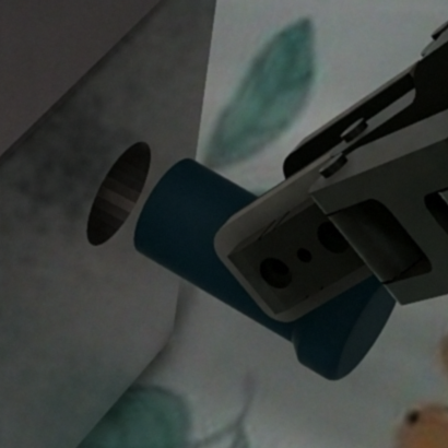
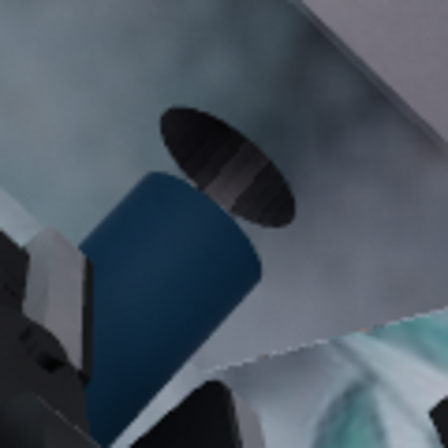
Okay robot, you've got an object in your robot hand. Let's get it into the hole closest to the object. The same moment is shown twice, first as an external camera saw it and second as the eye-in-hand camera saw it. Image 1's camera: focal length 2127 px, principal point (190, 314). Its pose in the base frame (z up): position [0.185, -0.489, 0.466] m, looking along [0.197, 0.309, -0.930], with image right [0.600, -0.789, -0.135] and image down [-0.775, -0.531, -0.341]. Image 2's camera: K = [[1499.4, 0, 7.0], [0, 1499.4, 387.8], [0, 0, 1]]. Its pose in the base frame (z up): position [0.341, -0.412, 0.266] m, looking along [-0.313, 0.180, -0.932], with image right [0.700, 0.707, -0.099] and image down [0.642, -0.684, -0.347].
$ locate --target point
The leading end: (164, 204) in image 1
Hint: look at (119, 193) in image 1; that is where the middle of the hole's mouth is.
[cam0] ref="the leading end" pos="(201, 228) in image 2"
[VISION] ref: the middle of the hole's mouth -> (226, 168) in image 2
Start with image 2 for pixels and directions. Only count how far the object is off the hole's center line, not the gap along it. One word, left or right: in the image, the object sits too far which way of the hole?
right

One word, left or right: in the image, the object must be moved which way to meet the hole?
left

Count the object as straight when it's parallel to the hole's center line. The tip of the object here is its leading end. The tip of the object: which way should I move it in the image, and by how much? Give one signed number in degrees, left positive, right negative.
2°

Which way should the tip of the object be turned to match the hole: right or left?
Left
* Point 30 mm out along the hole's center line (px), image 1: (247, 261)
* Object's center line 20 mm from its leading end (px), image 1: (247, 253)
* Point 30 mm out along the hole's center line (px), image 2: (89, 329)
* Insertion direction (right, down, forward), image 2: [0.64, -0.74, 0.21]
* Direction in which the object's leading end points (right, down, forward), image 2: [0.67, -0.72, 0.20]
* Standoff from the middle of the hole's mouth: 8.9 mm
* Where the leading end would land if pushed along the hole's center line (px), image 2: (241, 181)
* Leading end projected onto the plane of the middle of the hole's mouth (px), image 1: (126, 185)

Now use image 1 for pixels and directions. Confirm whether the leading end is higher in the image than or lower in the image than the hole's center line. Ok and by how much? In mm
2.2 mm higher

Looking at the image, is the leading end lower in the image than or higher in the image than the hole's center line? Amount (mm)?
2.2 mm higher
